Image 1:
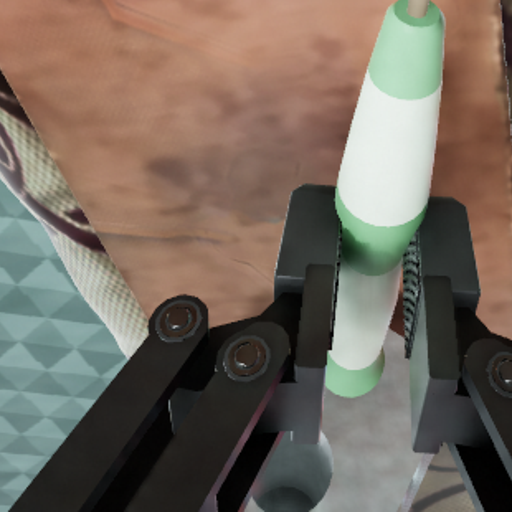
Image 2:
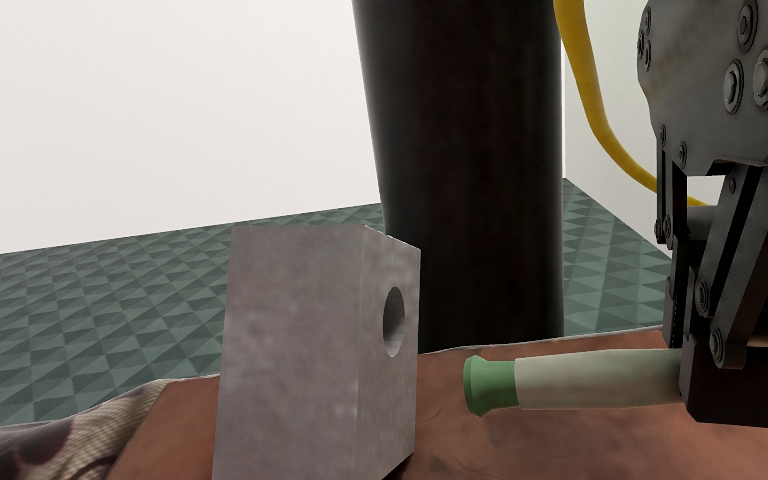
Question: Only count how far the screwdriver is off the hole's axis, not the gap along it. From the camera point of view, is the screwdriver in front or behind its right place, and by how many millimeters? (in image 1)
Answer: Behind, 12 mm

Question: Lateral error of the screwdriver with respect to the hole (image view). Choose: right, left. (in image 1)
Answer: Right

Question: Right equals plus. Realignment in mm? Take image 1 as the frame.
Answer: -9 mm

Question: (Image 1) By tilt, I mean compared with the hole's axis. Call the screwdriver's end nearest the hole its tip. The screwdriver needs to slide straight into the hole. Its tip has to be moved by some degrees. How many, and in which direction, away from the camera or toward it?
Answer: 9 degrees, toward the camera.
